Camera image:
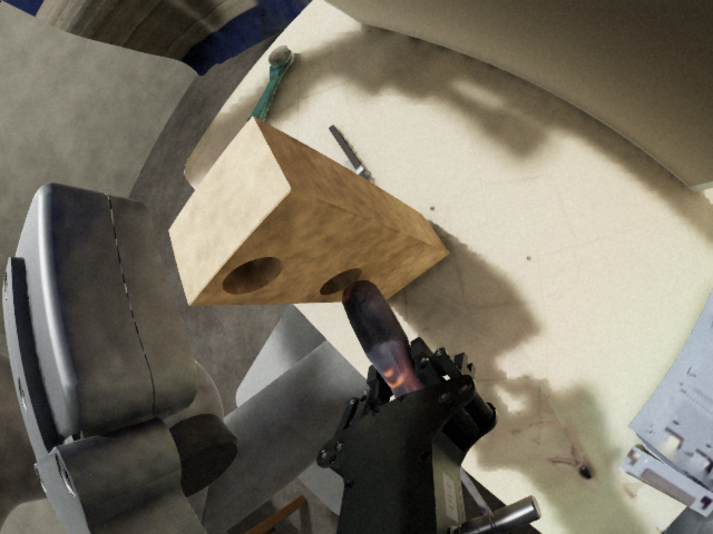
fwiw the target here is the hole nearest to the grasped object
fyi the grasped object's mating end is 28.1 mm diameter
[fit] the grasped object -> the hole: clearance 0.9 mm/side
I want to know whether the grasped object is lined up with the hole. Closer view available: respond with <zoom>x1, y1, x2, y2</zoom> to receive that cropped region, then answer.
<zoom>320, 230, 490, 400</zoom>
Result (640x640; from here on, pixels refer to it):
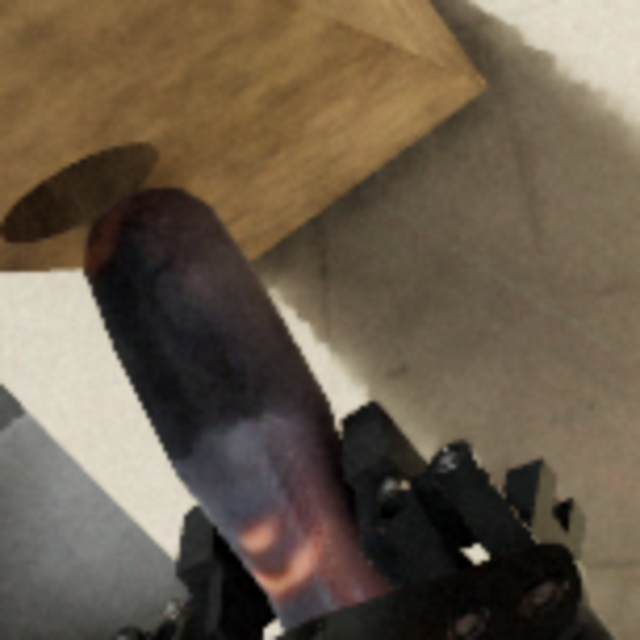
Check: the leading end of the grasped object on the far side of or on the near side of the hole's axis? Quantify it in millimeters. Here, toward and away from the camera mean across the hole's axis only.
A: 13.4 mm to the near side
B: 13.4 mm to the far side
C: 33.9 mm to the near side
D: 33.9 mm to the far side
B
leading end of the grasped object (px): (126, 203)
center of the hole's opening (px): (79, 194)
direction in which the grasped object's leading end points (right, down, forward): [-0.46, -0.81, 0.36]
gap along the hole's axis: 0.9 mm
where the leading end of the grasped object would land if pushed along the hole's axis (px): (124, 198)
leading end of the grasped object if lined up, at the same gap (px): (82, 199)
